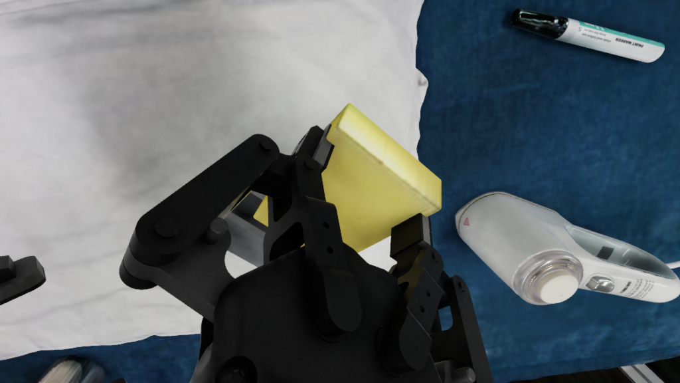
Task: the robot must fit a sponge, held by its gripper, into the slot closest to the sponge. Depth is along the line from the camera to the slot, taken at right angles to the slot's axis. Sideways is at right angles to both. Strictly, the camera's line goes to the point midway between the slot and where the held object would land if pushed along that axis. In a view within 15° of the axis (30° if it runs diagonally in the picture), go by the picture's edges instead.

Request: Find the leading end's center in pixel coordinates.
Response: (299, 231)
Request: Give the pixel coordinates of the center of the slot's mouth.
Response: (269, 219)
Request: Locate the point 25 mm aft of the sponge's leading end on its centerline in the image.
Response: (316, 217)
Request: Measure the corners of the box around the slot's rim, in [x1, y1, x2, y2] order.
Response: [224, 185, 308, 252]
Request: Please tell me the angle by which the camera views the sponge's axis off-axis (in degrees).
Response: 37 degrees
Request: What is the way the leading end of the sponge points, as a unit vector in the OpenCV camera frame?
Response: [-0.58, 0.47, 0.66]
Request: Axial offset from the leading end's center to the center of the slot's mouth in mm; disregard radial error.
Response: 33.9 mm
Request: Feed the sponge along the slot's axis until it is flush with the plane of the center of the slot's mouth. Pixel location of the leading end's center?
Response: (279, 245)
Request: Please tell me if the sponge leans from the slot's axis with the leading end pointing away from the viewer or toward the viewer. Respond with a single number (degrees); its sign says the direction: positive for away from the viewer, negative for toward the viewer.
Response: -1
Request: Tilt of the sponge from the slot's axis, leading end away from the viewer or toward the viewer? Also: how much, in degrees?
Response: Toward, 1 degree
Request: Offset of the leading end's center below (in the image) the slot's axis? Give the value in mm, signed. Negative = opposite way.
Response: 21.9
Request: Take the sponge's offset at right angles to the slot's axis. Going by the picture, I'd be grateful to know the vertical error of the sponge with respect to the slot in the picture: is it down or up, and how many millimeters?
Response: Down, 21.9 mm
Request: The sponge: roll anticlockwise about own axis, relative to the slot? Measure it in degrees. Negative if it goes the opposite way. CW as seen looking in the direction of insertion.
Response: -1
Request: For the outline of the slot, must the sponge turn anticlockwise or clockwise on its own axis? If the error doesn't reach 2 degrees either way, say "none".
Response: none
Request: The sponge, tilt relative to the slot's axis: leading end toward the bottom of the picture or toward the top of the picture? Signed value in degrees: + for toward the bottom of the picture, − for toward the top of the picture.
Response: 2
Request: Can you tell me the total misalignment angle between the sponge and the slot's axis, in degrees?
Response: 2 degrees
